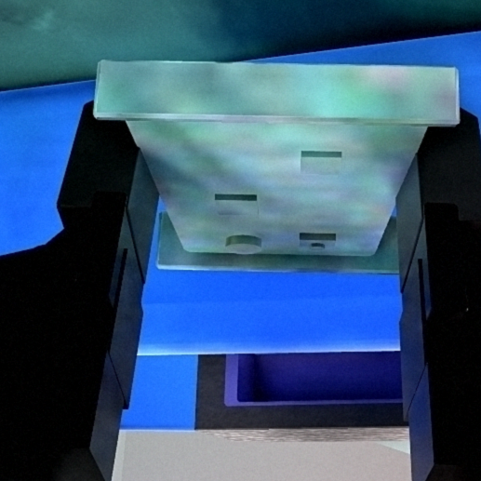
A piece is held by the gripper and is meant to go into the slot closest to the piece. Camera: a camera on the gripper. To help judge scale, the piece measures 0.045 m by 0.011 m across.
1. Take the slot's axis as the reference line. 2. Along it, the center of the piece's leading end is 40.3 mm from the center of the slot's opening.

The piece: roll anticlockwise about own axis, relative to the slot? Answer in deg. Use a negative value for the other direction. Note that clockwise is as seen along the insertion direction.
-1

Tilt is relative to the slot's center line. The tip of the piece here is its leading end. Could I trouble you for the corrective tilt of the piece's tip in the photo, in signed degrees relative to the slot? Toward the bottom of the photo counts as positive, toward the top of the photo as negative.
+4°

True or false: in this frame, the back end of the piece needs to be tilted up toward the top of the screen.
True

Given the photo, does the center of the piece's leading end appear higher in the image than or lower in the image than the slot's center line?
Higher

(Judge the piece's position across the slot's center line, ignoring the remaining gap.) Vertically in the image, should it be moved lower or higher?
Lower

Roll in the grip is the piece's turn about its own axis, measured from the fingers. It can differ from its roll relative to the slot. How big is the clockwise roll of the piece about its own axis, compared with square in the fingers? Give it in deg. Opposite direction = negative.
-1

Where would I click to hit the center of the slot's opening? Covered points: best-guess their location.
(338, 370)

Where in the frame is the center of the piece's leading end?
(279, 243)

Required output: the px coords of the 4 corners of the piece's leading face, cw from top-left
(160, 212), (401, 217), (402, 275), (156, 269)

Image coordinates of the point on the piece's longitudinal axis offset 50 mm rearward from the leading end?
(277, 137)

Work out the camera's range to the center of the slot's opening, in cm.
18.4 cm

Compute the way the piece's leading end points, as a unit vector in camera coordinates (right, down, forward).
[0.01, 0.27, 0.96]

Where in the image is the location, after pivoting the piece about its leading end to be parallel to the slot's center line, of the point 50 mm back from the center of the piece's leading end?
(172, 122)

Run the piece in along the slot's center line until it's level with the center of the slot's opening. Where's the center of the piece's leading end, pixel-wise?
(328, 298)

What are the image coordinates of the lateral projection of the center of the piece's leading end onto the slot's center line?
(289, 330)
